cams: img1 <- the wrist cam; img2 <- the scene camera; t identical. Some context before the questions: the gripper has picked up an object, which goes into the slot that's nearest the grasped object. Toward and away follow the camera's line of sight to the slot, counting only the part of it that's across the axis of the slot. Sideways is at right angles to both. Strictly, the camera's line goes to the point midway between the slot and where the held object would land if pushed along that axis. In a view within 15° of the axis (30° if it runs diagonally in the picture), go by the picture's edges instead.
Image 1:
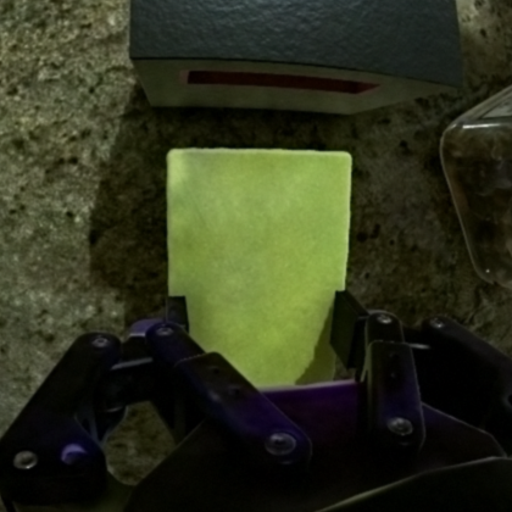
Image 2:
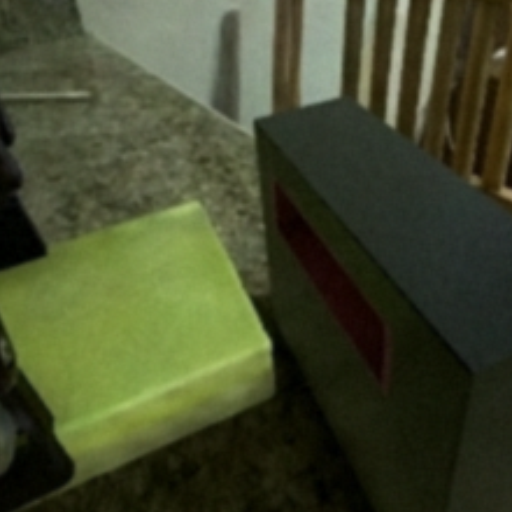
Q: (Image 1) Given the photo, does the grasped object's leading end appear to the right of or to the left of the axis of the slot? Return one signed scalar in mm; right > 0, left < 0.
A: -9.4
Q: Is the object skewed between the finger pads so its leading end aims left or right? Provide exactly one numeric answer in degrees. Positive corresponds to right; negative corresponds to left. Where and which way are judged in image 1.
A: 0
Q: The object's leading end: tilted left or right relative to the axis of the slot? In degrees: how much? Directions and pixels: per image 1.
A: 1° left
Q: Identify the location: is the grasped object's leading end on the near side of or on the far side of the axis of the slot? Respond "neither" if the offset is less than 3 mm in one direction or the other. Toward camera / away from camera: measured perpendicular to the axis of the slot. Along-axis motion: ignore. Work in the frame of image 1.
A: neither
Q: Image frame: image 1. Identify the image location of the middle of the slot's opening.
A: (283, 81)
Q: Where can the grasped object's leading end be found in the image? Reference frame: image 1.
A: (258, 149)
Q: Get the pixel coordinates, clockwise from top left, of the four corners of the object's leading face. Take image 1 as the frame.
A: (167, 147), (352, 151), (331, 152), (168, 149)
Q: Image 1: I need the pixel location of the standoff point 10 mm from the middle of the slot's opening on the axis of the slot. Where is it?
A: (283, 107)
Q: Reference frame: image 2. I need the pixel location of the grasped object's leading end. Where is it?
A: (234, 282)
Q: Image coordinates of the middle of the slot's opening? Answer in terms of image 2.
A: (319, 266)
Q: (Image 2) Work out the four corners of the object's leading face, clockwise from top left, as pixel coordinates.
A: (200, 197), (274, 341), (279, 394), (208, 243)
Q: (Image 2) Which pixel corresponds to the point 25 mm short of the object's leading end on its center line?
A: (156, 310)
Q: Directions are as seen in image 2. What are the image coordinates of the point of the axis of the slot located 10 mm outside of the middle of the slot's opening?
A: (290, 276)
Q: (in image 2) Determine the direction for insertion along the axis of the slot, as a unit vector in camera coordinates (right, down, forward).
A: [0.93, -0.24, 0.28]
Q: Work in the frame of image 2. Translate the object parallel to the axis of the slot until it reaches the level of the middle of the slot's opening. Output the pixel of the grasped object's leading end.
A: (307, 256)
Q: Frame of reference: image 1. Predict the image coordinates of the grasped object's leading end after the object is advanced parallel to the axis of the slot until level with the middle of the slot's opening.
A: (258, 81)
